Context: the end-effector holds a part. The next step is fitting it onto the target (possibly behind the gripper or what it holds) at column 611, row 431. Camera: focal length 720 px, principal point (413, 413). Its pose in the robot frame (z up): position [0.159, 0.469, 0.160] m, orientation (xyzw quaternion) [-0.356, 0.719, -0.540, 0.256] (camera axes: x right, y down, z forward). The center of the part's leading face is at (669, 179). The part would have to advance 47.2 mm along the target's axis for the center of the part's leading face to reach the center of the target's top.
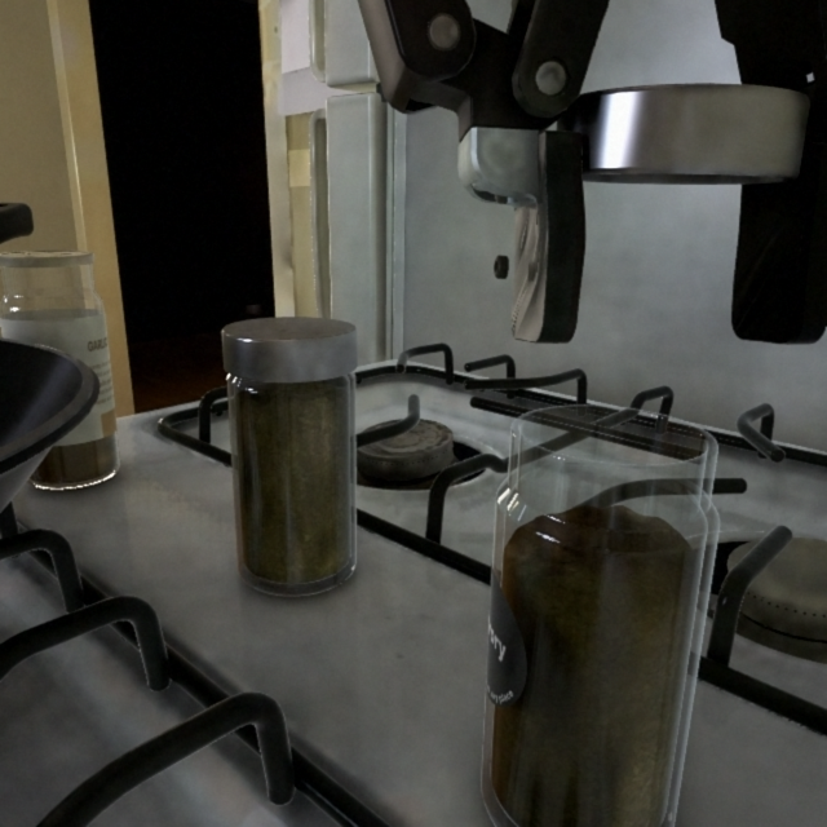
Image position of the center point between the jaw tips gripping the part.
(658, 348)
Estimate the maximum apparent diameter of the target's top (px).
209
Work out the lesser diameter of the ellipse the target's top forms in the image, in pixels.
59
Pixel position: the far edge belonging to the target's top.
(615, 405)
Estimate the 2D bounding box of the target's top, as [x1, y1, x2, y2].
[510, 404, 717, 467]
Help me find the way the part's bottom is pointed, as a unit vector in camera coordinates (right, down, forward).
[-0.02, 0.96, 0.27]
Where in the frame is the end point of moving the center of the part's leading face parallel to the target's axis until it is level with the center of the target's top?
(643, 411)
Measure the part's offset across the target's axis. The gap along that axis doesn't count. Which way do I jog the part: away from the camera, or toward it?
toward
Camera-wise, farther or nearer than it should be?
Farther
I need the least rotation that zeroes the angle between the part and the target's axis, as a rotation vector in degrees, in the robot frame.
[-1, -1, 0]
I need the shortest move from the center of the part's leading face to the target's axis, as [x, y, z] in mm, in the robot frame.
[-4.7, 17.0, 0.0]
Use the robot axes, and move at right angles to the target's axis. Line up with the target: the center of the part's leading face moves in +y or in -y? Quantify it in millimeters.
17.0 mm +y
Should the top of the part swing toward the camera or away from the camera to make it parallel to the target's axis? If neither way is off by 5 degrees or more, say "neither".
neither
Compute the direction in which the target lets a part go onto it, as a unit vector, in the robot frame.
[0.00, 0.00, -1.00]
